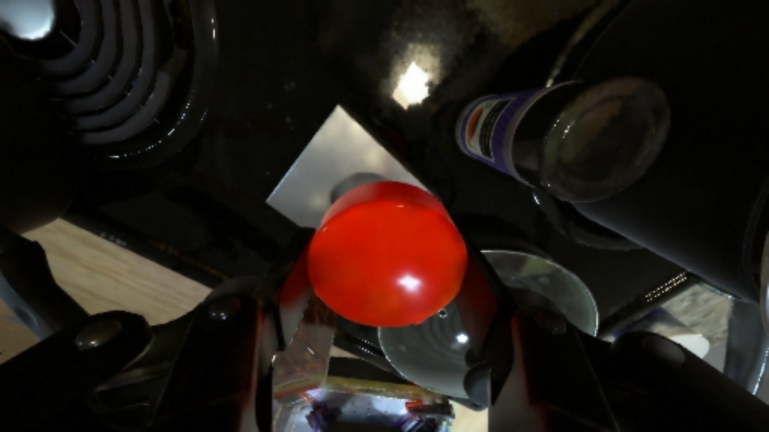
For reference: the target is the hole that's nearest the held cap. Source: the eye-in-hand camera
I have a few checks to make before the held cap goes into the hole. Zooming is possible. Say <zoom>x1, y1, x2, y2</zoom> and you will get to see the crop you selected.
<zoom>250, 80, 510, 340</zoom>
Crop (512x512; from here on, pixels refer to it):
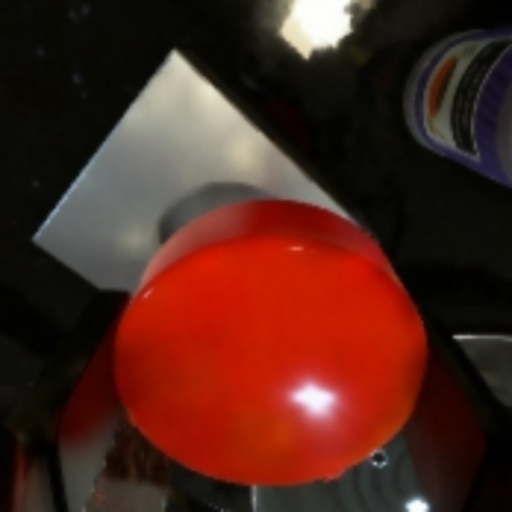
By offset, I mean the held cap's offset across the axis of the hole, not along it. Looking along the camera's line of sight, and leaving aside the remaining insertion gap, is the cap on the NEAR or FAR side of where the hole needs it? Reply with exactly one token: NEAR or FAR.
NEAR
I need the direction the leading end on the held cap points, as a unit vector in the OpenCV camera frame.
[0.00, -0.43, 0.90]
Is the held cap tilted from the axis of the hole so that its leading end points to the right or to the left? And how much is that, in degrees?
0°
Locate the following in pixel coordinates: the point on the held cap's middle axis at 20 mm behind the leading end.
(268, 374)
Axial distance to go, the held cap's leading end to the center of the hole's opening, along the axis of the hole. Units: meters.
Unclear at this size: roughly 0.0680 to 0.0860 m. A closer look would help.
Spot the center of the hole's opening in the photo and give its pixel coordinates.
(227, 253)
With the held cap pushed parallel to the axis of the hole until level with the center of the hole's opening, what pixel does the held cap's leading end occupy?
(267, 216)
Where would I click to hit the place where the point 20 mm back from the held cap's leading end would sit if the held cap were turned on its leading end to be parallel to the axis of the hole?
(268, 373)
